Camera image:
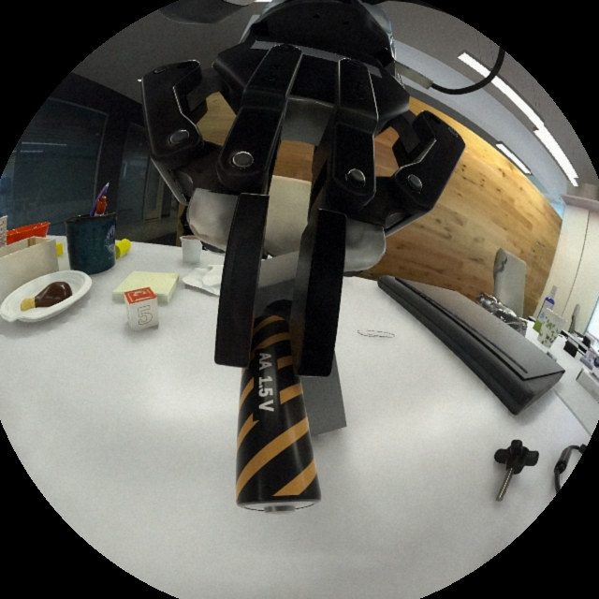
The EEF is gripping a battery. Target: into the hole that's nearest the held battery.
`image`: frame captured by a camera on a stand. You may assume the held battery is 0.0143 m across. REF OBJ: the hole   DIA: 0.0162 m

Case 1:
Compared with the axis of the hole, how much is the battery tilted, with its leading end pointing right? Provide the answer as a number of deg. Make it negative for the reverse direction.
2
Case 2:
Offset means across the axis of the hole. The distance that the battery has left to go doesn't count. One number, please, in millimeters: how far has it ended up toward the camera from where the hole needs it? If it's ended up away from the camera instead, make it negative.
+4 mm
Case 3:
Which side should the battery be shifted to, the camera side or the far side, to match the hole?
The far side, 4 mm.
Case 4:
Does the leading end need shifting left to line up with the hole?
no
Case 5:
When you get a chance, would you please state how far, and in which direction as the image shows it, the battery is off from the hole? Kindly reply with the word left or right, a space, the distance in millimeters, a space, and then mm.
left 5 mm
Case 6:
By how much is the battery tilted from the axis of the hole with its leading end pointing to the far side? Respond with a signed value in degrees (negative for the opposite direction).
-4
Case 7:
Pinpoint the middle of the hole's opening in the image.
(283, 319)
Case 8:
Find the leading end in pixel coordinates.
(269, 333)
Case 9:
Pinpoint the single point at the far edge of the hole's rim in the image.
(284, 337)
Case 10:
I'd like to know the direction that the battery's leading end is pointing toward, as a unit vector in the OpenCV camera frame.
[-0.12, -0.48, 0.87]
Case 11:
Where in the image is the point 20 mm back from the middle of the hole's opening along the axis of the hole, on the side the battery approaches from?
(288, 353)
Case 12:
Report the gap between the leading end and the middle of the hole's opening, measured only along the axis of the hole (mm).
13 mm
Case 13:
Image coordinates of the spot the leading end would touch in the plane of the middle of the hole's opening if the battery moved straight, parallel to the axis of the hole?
(268, 312)
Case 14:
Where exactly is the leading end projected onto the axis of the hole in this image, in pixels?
(286, 340)
